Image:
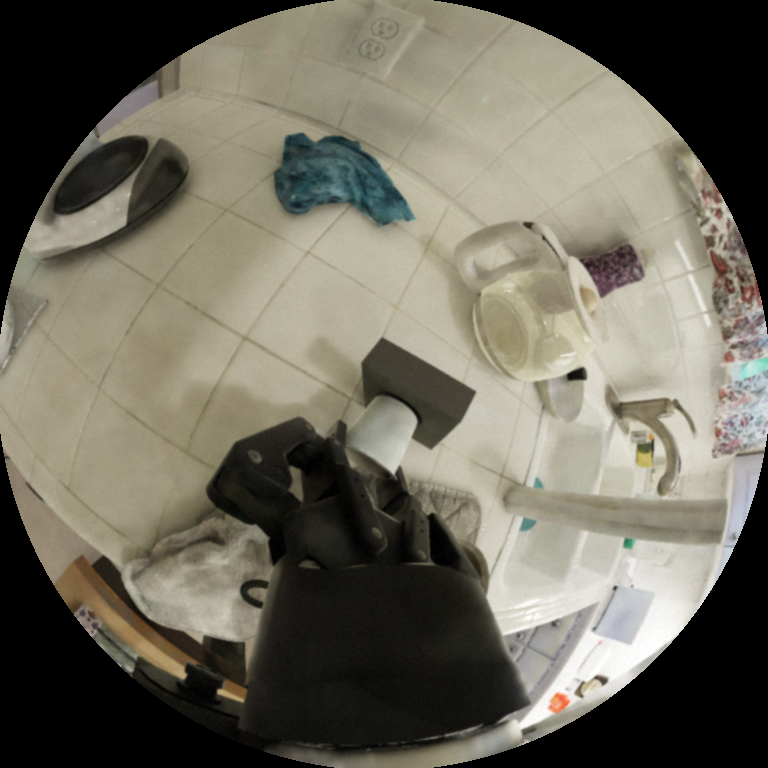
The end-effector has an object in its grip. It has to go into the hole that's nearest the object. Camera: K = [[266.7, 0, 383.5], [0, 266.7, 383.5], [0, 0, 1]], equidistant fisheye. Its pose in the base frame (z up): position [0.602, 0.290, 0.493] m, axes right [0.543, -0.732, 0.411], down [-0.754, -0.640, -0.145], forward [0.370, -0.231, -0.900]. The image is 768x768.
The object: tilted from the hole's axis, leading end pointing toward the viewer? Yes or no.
No
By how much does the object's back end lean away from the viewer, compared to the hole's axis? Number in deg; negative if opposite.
-5
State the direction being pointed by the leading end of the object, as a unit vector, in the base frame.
[0.99, 0.00, -0.10]
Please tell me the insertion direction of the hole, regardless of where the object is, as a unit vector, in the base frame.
[1.00, 0.00, 0.00]
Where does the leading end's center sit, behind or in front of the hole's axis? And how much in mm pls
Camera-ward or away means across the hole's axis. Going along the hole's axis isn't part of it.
Can't tell exactly from this view: somewhere between 6.0 mm in front and 4.0 mm behind. A closer look or another angle would help.
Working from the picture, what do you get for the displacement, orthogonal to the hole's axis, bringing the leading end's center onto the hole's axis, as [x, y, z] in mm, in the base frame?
[0.0, -0.2, -0.3]
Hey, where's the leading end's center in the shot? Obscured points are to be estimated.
[396, 410]
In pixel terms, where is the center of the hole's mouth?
[398, 407]
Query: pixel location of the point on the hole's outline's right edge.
[421, 423]
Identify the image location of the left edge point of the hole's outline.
[374, 392]
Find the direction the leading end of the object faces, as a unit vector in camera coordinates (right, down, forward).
[0.50, -0.73, 0.46]
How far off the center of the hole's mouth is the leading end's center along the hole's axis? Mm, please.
2.7 mm
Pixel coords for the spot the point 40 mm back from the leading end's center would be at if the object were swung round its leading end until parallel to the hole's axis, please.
[365, 456]
